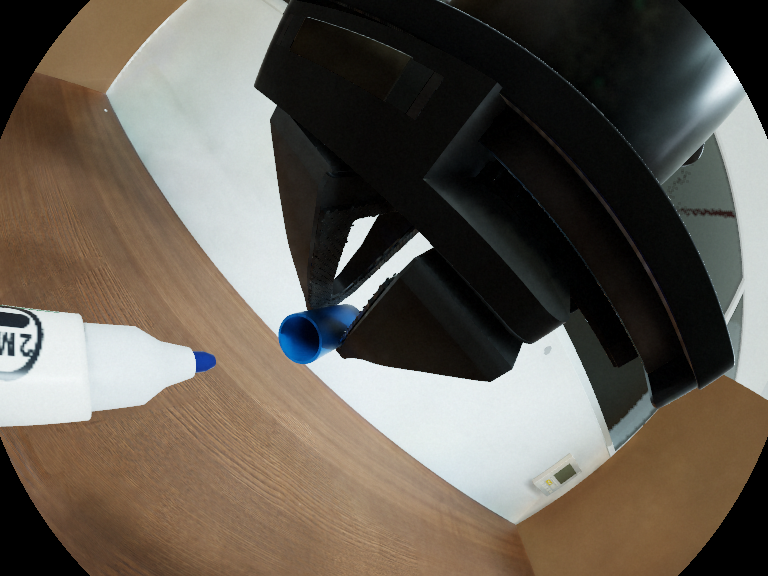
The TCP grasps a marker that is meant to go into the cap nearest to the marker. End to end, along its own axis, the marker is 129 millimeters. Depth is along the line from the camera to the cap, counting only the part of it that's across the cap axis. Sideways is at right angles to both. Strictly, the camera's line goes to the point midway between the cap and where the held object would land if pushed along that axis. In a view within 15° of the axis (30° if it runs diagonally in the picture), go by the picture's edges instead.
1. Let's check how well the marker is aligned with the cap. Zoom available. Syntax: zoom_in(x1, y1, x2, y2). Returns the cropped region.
zoom_in(70, 220, 370, 520)
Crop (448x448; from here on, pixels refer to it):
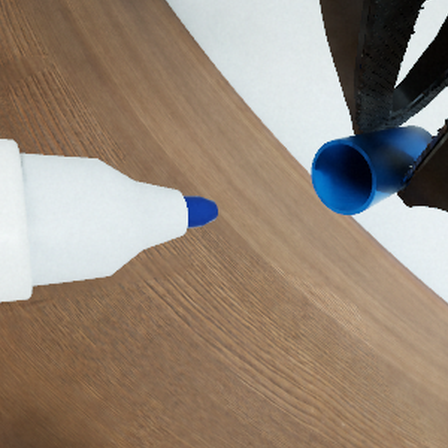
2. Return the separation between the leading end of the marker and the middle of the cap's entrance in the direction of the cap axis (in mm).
32.0
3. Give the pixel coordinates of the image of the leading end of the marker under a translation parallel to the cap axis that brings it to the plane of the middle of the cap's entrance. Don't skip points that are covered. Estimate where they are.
[338, 170]
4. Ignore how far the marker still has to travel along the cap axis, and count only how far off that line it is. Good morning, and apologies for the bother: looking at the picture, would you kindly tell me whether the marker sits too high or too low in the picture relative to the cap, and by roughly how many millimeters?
Too high, by 1.6 mm
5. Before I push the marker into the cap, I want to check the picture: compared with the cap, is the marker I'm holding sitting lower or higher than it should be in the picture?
higher
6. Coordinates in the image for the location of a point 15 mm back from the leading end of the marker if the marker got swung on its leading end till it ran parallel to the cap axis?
[125, 238]
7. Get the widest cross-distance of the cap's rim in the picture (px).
69
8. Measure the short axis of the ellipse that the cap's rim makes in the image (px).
56
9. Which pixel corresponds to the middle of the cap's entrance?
[342, 177]
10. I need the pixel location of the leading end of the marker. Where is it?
[216, 209]
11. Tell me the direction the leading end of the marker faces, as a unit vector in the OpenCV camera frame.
[0.36, 0.11, 0.93]
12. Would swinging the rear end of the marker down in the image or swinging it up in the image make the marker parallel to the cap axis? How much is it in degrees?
10° down
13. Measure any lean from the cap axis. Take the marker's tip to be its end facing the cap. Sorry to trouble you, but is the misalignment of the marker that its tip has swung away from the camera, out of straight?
No
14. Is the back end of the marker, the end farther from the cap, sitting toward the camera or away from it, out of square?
Away from it
